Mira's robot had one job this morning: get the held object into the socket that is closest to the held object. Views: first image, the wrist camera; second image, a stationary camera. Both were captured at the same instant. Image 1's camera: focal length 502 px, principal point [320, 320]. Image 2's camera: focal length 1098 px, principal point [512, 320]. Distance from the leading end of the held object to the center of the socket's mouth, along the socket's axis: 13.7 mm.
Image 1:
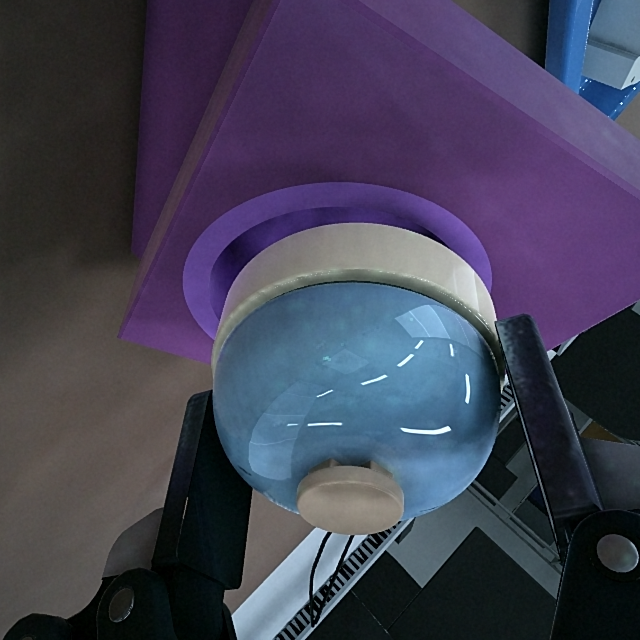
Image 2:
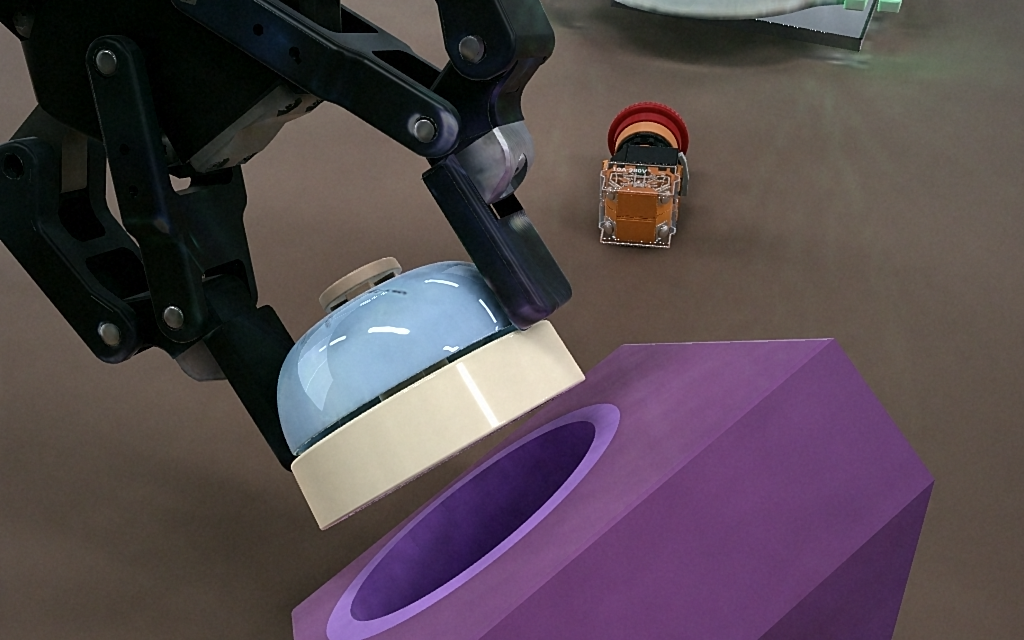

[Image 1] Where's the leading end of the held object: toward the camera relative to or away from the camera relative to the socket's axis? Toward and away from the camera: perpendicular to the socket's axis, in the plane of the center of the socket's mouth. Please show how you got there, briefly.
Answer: Image 1: leading end at [356, 339], socket at [335, 303]
Image 2: leading end at [455, 454], socket at [472, 515]
Let g be the gap along the axis, d the offset away from image 1's camera, and s the offset to the right in image 1
s ≈ 5.1 mm
In image 1 it looks 8.9 mm out along the axis: 0.79 g + 0.61 d - 0.01 s = 8.9
In image 2 it looks 12.8 mm out along the axis: 0.97 g - 0.13 d - 0.18 s = 12.8
Solving: g = 13.7 mm, d = -3.1 mm
=> Toward
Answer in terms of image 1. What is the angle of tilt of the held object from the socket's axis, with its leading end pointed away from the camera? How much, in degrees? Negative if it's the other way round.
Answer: 13
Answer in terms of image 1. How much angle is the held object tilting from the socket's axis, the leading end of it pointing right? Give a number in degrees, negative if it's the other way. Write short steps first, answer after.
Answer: Leading end at [356, 339]
30 mm back along its center line: [352, 440]
If it were straight, that would be at [360, 456]
The difference has a component of 8.0 px left
At about 4.8 px/mm, that's 8.0 / 4.8 = 1.7 mm
Its rear end leans asin(1.7 / 30) = 3° that way, so its leading end points right
=> 3
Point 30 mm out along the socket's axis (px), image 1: [336, 404]
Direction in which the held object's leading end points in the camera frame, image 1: [0.08, -0.66, 0.75]
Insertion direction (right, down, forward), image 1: [0.01, -0.81, 0.59]
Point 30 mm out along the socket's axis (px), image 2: [391, 410]
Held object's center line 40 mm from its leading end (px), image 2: [368, 298]
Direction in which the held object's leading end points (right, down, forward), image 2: [0.50, 0.86, -0.09]
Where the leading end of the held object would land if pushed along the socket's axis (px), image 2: [492, 502]
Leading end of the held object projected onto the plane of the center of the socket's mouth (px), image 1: [354, 296]
